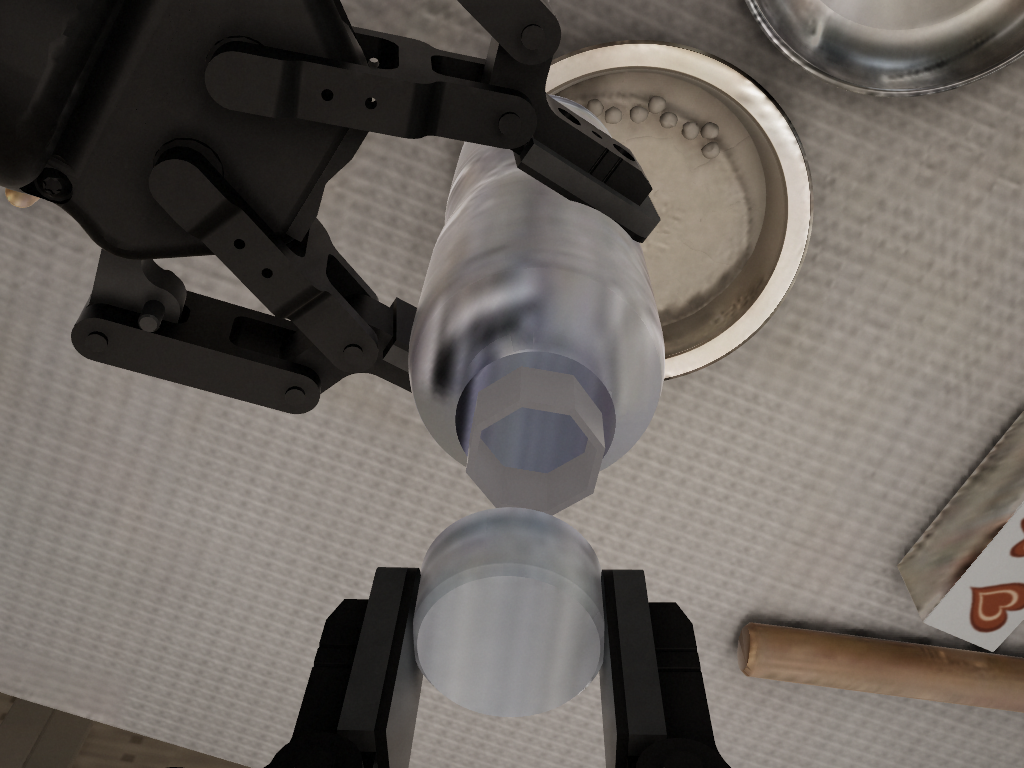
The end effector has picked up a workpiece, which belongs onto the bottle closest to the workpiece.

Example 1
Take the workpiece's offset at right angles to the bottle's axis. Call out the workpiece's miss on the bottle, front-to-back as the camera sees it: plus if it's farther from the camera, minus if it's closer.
+12 mm
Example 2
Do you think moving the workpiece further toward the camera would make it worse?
No
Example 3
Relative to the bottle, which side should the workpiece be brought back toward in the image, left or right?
Right
